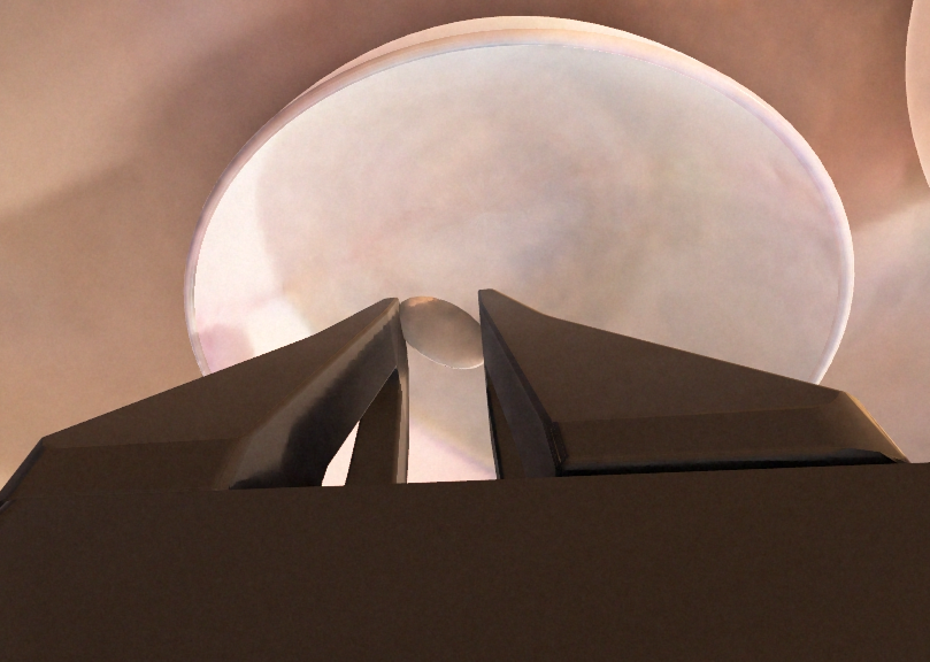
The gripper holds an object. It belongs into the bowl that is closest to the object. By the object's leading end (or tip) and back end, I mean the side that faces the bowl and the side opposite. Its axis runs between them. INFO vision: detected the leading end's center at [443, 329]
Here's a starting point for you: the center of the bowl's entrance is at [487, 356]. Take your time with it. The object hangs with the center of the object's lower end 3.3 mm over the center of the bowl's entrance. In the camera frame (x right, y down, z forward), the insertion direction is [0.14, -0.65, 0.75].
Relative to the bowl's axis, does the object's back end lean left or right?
right
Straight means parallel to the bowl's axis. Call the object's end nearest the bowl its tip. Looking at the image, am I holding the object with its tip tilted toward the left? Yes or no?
Yes
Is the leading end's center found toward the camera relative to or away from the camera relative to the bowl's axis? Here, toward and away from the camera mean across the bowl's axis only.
toward
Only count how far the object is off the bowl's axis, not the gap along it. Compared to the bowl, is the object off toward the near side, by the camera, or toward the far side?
Toward the near side, 9 mm.
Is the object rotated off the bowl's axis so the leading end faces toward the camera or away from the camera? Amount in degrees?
1° away
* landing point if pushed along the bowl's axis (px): [443, 318]
